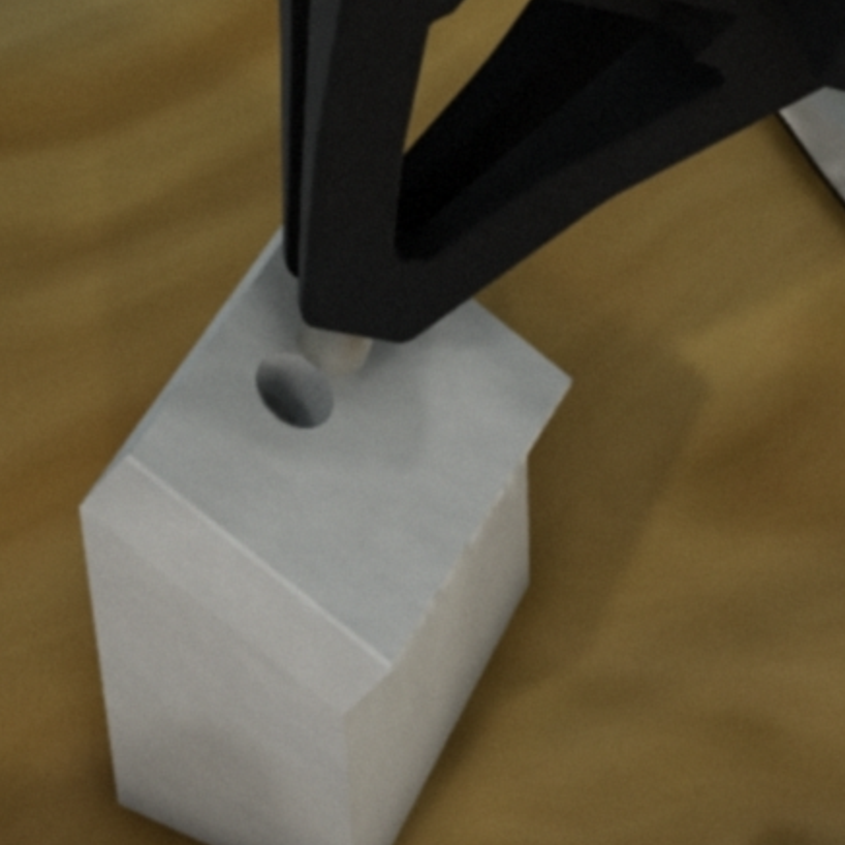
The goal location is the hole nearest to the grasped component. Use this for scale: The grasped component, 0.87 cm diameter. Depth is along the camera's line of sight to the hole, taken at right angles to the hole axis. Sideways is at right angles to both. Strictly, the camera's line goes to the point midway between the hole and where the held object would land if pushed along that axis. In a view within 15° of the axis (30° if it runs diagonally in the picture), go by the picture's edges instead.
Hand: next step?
Tilt the grasped component's rear end 12° to the right and 9° nearer to the camera, pivoting on its leading end. Move the grasped component 7.6 mm nearer to the camera. Then slide it straight in.
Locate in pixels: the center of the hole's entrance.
x=294, y=390
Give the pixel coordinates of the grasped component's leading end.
x=329, y=349
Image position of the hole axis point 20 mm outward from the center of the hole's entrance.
x=375, y=305
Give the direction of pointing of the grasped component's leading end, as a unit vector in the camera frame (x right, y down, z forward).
[-0.41, 0.70, 0.59]
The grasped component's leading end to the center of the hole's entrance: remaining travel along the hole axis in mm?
1.2 mm
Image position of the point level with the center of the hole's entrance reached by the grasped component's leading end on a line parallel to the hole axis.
x=324, y=354
